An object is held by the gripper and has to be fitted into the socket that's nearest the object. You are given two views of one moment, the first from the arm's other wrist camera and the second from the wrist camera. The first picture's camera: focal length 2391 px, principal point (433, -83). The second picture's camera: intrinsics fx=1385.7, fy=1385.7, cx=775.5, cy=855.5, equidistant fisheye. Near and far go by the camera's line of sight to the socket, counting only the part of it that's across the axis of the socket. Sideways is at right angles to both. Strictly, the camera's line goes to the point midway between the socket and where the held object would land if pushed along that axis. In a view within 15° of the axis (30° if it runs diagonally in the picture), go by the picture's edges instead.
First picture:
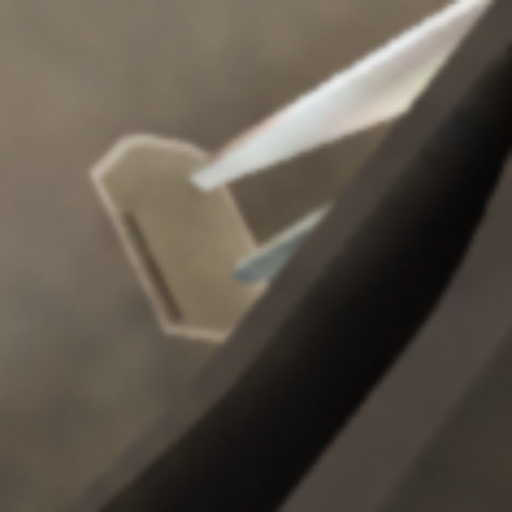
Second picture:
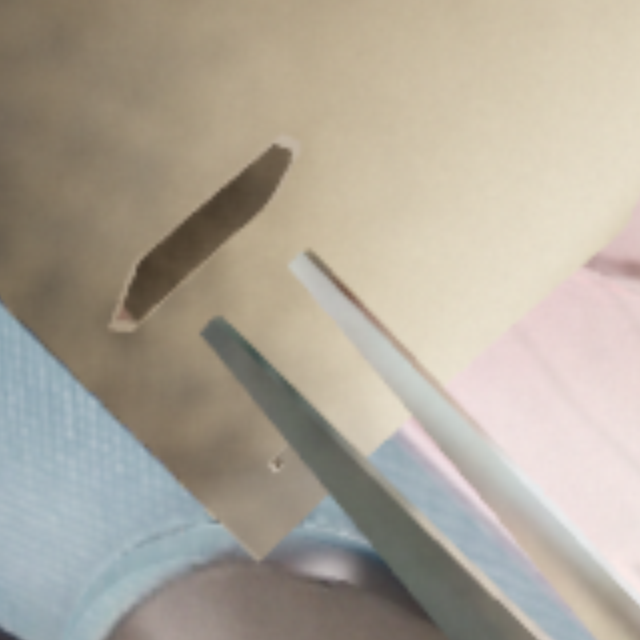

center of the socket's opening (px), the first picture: (188, 242)
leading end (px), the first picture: (220, 225)
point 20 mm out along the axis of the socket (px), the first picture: (301, 173)
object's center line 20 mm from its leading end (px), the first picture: (333, 169)
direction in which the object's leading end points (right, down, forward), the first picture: [-0.43, 0.29, 0.86]
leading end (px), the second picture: (252, 288)
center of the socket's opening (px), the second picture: (203, 233)
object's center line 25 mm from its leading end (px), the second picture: (502, 559)
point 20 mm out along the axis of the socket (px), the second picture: (403, 438)
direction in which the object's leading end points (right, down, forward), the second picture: [-0.67, -0.72, -0.18]
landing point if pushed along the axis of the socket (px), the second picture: (202, 237)
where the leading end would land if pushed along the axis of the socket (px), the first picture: (193, 242)
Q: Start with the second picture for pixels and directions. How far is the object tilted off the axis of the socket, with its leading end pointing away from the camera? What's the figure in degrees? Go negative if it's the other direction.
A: +3
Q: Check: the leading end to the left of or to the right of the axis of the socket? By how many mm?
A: 0 mm
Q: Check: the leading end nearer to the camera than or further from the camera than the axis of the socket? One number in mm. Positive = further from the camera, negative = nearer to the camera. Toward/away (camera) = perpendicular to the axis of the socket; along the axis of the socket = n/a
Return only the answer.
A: 0
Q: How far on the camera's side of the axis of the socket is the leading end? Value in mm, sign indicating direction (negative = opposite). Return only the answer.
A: 0
